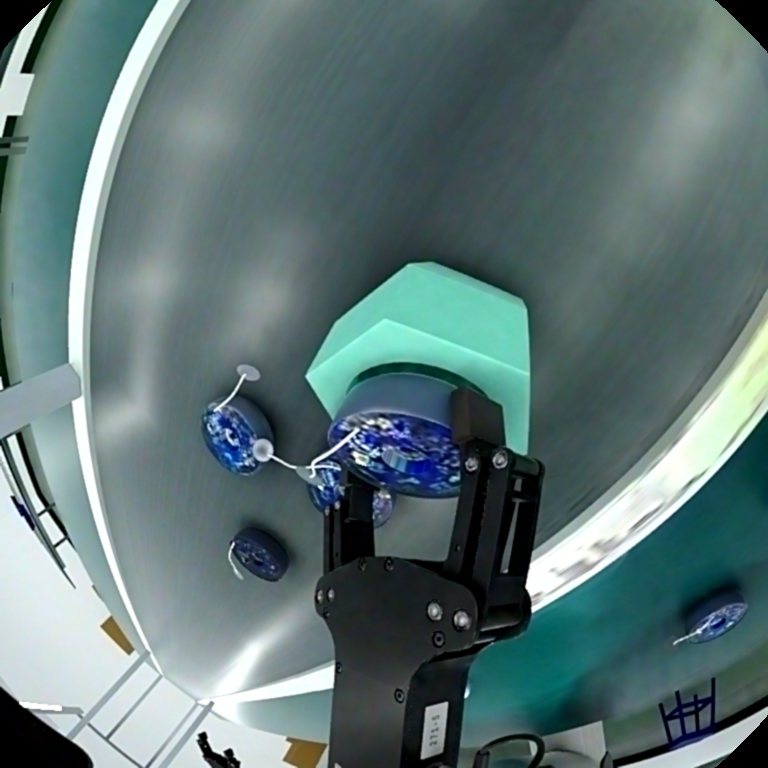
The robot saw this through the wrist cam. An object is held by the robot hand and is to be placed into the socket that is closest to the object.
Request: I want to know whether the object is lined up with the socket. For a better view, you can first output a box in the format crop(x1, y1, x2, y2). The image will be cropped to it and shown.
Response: crop(290, 260, 610, 580)
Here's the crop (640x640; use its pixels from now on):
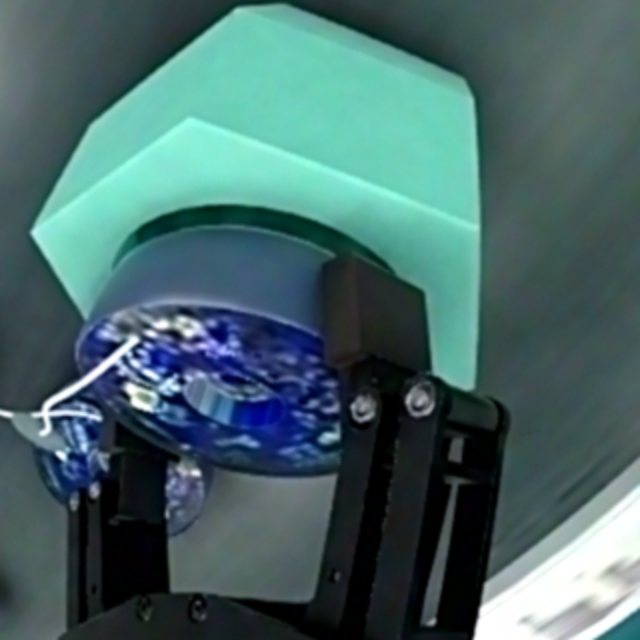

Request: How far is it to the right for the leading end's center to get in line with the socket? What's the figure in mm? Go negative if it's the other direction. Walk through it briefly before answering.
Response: Leading end at (255, 323), socket at (260, 317)
Gap along the axis ≈ 2.0 mm
Pushed straight in, it lands at (257, 316)
Its miss has a component of 3.4 px to the left
Scale that way ≈ 4.71 px/mm
Offset = 3.4 / 4.71 = 0.7 mm
So: 0.7
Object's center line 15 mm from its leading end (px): (239, 383)
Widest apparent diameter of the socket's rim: 312 px
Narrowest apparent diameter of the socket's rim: 183 px
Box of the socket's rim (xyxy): [111, 203, 418, 398]
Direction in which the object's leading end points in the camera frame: [0.27, -0.73, 0.63]
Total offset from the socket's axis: 0.7 mm
